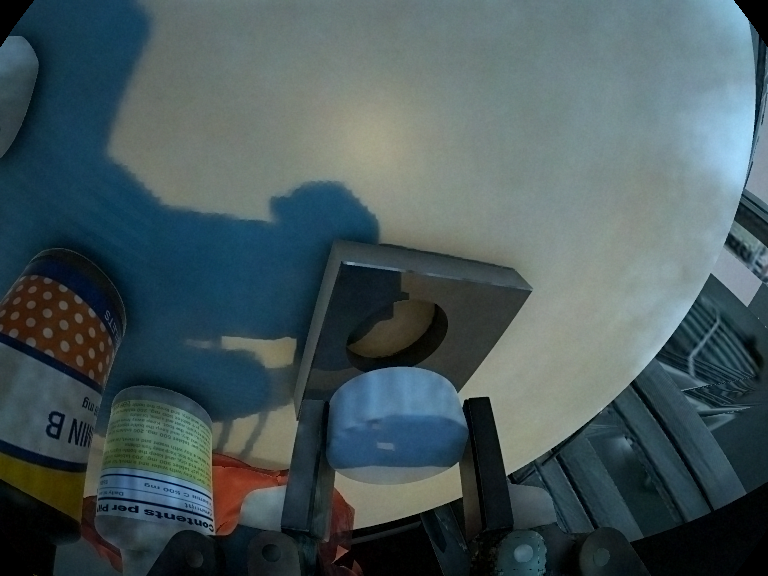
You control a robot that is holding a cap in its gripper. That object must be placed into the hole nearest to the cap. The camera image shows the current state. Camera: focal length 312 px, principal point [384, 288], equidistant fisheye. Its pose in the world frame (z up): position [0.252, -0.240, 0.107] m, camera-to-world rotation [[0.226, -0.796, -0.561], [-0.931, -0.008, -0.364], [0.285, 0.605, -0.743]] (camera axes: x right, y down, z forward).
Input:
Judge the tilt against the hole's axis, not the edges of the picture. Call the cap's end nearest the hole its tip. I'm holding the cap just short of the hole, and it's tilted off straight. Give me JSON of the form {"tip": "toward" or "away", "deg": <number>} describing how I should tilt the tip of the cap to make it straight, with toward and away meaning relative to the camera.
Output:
{"tip": "toward", "deg": 12.0}
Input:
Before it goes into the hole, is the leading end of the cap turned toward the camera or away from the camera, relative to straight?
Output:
away
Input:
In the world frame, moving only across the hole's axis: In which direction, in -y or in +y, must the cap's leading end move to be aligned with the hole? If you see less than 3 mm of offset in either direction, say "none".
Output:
-y
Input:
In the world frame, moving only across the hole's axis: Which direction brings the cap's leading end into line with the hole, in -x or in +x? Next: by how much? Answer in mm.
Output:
-x, 1 mm
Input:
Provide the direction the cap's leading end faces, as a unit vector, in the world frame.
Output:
[-0.11, -0.24, -0.97]
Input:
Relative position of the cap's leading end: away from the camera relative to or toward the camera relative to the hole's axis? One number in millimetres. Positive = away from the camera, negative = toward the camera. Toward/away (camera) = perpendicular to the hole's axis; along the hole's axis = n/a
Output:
-7
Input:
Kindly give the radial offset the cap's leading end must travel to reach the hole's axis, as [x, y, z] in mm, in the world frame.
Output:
[-1.1, -12.3, 0.0]
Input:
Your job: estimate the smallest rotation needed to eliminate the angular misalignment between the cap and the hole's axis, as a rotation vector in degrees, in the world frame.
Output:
[14, -6, 0]
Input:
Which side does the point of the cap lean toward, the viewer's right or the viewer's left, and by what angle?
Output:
The viewer's right, 9.4°
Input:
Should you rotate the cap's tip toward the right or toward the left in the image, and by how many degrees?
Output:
Toward the left, 9.4°
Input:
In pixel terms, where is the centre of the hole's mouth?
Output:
[398, 341]
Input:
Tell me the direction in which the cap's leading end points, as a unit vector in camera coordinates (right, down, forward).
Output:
[-0.08, -0.50, 0.86]
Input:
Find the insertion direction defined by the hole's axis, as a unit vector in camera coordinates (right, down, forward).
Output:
[-0.28, -0.61, 0.74]
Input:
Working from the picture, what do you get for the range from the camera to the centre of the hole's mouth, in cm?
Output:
11.8 cm
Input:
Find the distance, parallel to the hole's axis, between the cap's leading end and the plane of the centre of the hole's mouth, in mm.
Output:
30 mm
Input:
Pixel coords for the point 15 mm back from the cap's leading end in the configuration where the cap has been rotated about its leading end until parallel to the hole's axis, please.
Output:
[410, 456]
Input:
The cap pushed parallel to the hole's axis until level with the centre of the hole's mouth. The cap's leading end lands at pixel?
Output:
[368, 340]
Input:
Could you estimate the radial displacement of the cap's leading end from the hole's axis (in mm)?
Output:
12 mm
